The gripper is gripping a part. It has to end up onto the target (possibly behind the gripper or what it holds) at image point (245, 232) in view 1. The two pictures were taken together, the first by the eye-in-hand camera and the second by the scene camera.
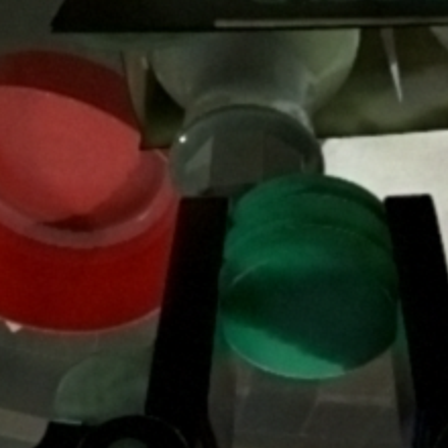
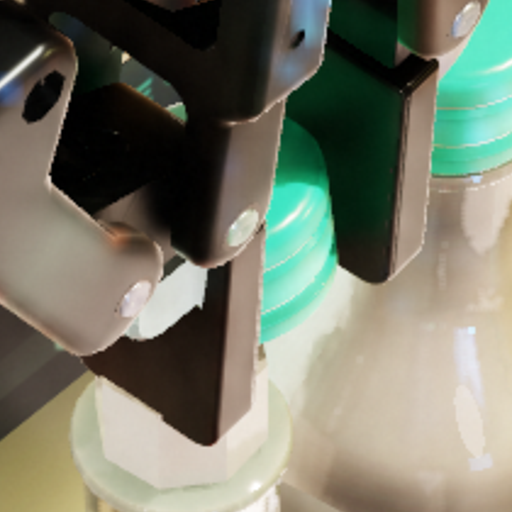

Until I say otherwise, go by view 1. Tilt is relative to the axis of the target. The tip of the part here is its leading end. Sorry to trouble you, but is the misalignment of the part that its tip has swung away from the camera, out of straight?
Yes
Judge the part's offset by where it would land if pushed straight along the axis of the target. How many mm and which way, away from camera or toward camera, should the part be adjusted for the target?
1.6 mm away from the camera.
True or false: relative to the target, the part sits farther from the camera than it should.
False
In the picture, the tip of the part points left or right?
right
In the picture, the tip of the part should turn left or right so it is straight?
left
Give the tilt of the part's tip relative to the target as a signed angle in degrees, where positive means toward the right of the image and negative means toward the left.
+4°
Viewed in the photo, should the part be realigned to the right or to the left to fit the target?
Left
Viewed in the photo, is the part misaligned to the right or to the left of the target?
Right
